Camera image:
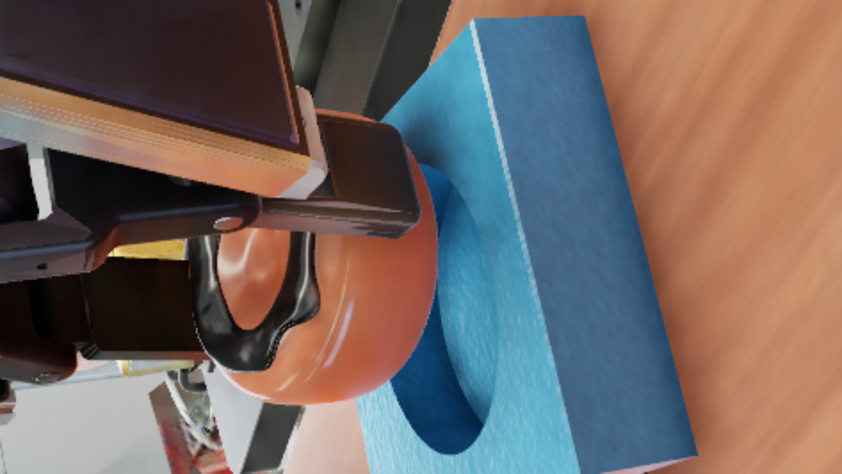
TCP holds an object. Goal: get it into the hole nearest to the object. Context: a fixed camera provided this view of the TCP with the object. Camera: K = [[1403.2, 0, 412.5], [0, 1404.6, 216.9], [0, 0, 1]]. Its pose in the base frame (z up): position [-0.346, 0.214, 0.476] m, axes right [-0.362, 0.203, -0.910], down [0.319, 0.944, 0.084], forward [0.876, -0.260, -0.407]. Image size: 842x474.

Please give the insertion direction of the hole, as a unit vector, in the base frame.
[0.00, 0.00, -1.00]
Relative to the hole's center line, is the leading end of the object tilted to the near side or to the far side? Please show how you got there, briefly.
If it were straight, the object would be seen about 69° from end-on
It's seen about 53° from end-on
Its back end leans 69 - 53 = 16° to the near side, so its leading end points to the far side
So: Far side
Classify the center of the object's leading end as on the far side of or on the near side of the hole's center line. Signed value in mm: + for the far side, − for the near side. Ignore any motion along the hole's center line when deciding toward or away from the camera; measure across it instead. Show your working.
Leading end at (352, 257), hole at (429, 309)
Gap along the axis ≈ 14.4 mm
Pushed straight in, it lands at (414, 250)
Its miss has a component of 8.8 px to the far side
Scale that way ≈ 1.93 px/mm
Offset = 8.8 / 1.93 = 4.6 mm
So: 4.6
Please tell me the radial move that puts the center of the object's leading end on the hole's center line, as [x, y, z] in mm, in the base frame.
[-1.4, 13.5, 0.0]
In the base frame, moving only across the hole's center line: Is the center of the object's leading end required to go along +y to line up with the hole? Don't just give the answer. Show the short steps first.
Move toward the bottom of the picture ≈ 12.8 mm, along [0.24, 0.97, 0.00]
Move to the far side ≈ -4.6 mm, along [0.97, -0.24, 0.00]
y: 12.8 × 0.97 + -4.6 × -0.24 = 13.5 mm
So: Yes
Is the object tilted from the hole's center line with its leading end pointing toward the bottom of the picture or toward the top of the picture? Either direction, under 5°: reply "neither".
Down
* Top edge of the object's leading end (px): (348, 120)
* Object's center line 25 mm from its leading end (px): (251, 253)
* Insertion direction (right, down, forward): [0.91, -0.08, 0.41]
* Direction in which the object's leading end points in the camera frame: [0.77, 0.05, 0.64]
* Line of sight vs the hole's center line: 66°
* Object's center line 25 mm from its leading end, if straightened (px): (237, 268)
